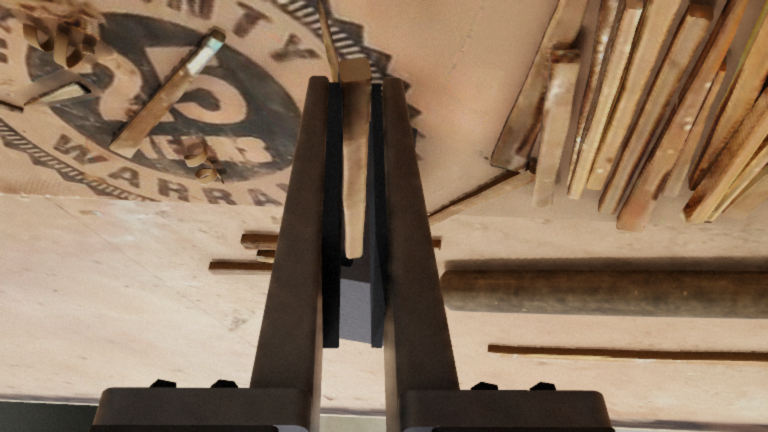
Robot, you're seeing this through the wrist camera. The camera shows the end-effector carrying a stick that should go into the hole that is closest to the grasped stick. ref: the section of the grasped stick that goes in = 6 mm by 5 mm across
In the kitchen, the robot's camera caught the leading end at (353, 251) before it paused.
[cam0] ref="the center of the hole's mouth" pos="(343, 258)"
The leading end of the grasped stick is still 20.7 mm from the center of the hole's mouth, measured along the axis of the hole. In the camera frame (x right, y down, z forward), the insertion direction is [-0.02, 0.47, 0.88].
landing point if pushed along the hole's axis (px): (354, 279)
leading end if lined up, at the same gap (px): (342, 229)
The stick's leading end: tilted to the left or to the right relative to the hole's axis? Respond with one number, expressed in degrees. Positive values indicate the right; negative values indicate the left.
-1
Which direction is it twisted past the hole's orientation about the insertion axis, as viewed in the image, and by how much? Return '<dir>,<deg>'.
counterclockwise,20
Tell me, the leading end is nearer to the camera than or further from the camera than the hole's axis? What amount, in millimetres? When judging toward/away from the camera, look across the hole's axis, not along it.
7.6 mm nearer
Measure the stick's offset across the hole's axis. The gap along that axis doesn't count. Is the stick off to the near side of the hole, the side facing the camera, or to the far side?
near
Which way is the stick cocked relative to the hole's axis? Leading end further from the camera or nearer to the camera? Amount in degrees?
1 degree further
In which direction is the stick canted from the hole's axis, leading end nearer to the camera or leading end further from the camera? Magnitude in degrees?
1 degree further
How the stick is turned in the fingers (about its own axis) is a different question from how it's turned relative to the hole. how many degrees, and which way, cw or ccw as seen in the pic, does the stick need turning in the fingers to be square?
9° cw
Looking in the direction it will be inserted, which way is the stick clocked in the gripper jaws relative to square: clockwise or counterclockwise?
Counterclockwise
